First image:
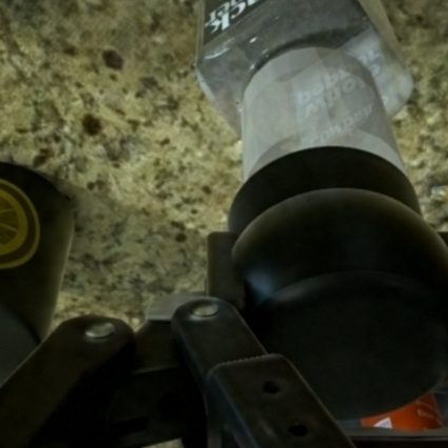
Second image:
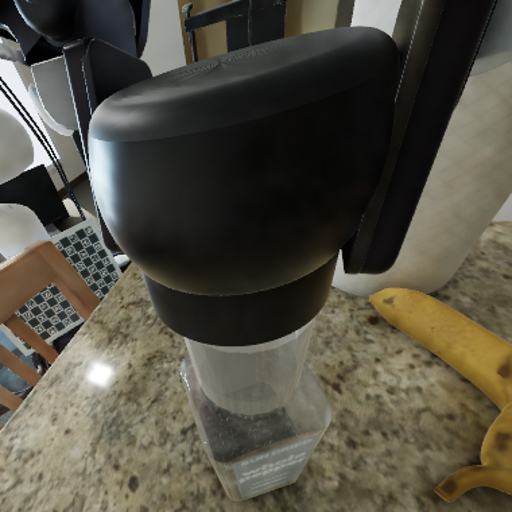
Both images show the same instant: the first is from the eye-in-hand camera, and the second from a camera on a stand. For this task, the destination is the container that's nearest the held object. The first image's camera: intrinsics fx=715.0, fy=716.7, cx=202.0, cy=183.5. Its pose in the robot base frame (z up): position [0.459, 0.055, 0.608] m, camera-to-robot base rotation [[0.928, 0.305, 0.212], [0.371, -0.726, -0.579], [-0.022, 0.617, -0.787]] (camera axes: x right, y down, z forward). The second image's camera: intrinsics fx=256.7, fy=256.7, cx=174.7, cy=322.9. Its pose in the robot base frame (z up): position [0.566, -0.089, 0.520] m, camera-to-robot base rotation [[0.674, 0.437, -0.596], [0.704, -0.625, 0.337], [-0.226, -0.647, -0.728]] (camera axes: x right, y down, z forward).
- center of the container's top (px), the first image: (325, 193)
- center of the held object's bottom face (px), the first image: (322, 223)
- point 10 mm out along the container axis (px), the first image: (329, 219)
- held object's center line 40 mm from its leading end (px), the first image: (346, 350)
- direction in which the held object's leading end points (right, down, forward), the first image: [0.01, -0.61, 0.79]
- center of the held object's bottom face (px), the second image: (233, 278)
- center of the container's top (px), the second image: (241, 296)
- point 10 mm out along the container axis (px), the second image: (240, 270)
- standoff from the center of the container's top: 9.1 mm
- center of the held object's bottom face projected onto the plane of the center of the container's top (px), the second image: (234, 301)
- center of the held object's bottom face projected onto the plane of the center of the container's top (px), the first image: (318, 200)
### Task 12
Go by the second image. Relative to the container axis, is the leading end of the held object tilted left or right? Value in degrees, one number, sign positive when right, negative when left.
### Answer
-1
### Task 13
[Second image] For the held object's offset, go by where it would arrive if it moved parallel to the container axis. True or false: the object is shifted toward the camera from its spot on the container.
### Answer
True
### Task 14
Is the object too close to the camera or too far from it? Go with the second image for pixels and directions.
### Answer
Too close
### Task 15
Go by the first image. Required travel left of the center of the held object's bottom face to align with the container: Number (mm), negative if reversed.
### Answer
-2.0
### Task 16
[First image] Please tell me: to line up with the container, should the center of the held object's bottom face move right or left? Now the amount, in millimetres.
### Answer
right, 2.0 mm
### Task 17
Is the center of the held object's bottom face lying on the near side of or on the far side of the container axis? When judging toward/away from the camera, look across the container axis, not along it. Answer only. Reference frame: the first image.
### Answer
far side
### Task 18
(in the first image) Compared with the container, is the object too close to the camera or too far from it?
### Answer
Too far
